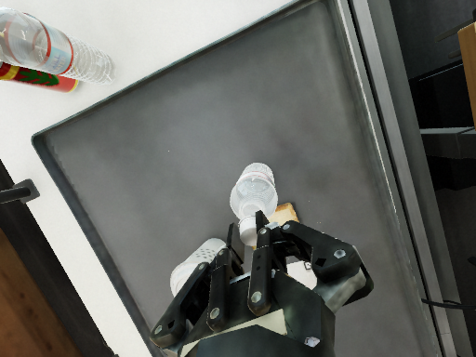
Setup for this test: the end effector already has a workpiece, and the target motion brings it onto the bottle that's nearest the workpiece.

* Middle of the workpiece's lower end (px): [251, 225]
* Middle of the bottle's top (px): [251, 214]
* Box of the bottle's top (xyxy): [241, 204, 262, 224]
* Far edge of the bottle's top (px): [250, 224]
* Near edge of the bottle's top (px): [252, 204]
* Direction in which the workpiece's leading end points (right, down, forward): [-0.04, -0.49, 0.87]
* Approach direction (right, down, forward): [0.12, -0.21, 0.97]
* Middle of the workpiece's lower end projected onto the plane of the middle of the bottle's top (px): [251, 223]

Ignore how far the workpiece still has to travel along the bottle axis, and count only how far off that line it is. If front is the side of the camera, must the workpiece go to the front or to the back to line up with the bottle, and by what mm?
To the front, 9.5 mm.

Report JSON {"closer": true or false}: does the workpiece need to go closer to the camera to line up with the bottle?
{"closer": true}

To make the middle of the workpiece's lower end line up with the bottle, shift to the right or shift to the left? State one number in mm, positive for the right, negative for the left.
-1.4

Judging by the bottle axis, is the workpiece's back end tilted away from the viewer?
Yes

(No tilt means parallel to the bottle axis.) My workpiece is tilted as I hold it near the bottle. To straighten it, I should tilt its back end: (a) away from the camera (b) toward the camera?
b

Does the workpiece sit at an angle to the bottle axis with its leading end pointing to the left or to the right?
Left

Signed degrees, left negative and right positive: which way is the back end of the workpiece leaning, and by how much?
+10°
